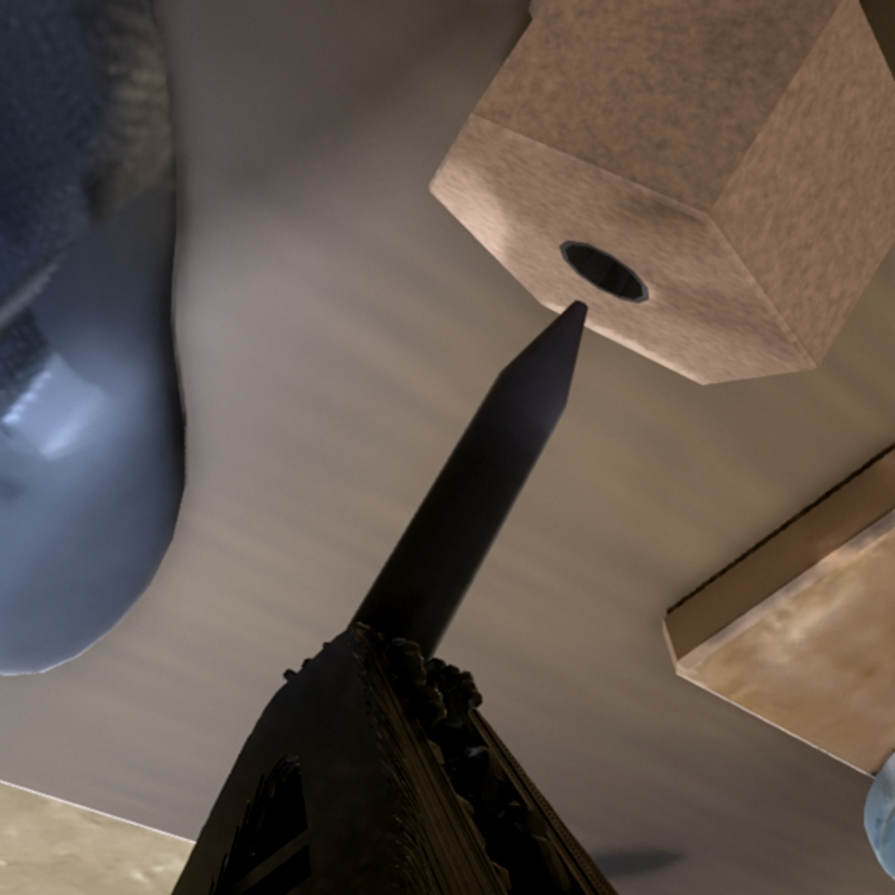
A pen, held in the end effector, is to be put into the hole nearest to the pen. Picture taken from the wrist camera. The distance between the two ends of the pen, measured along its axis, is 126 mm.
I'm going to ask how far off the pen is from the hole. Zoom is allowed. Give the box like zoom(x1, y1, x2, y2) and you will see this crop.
zoom(320, 180, 690, 550)
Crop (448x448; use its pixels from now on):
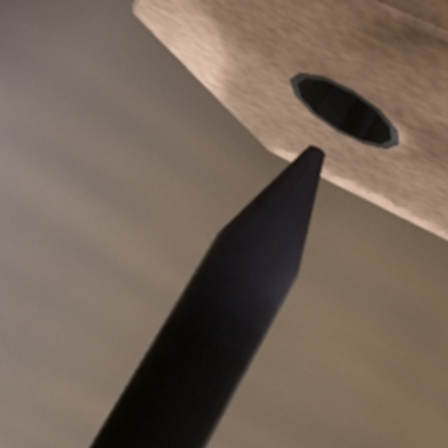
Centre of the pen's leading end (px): (316, 151)
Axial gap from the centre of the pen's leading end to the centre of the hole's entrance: 5.8 mm

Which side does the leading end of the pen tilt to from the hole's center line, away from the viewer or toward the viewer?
Away

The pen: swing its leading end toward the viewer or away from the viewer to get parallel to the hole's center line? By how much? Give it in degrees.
8° toward
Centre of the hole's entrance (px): (344, 111)

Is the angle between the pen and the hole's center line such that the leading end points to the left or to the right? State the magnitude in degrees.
3° left

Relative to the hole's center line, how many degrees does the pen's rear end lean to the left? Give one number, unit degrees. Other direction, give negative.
-3
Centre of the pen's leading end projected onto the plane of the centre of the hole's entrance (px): (346, 103)

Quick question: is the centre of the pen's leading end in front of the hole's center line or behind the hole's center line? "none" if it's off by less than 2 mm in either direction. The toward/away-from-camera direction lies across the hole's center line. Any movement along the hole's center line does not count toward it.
In front

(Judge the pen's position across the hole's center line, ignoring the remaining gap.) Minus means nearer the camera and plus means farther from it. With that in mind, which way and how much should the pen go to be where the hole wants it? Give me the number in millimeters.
+2.5 mm
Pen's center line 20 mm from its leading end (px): (221, 318)
